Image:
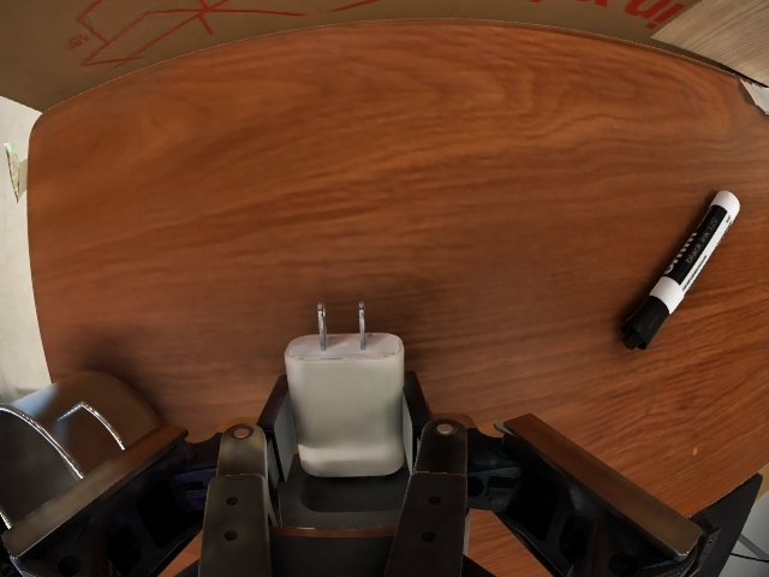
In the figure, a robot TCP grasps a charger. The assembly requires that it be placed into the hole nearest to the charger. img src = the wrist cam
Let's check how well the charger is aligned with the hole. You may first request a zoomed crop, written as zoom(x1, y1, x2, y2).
zoom(210, 230, 520, 540)
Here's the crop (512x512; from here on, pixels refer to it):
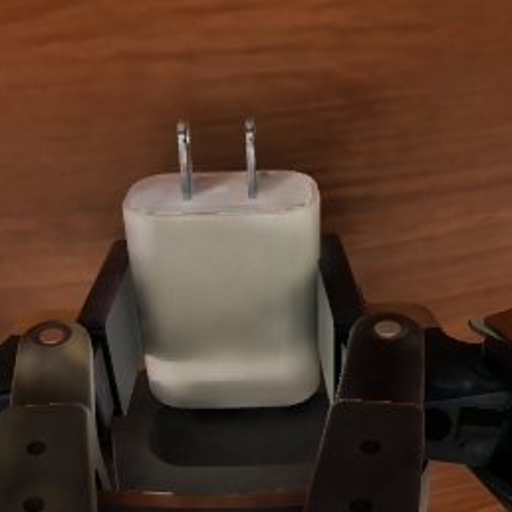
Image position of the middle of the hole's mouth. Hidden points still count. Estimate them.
(249, 426)
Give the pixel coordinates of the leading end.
(234, 375)
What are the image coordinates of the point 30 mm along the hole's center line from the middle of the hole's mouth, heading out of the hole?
(238, 302)
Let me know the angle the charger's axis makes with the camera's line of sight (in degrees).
51 degrees
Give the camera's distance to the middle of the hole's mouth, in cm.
13.7 cm
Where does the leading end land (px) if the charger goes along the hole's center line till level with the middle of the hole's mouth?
(236, 388)
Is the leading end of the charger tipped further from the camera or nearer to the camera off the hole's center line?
Further
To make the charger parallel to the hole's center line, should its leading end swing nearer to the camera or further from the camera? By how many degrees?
Nearer, 8 degrees
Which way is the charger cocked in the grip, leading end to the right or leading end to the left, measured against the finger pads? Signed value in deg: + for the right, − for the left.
0
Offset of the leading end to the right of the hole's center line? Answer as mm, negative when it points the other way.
-2.0
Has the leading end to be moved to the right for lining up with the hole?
Yes
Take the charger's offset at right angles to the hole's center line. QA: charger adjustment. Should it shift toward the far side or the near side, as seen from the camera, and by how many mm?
Near side, 16.2 mm
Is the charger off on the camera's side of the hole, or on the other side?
the other side
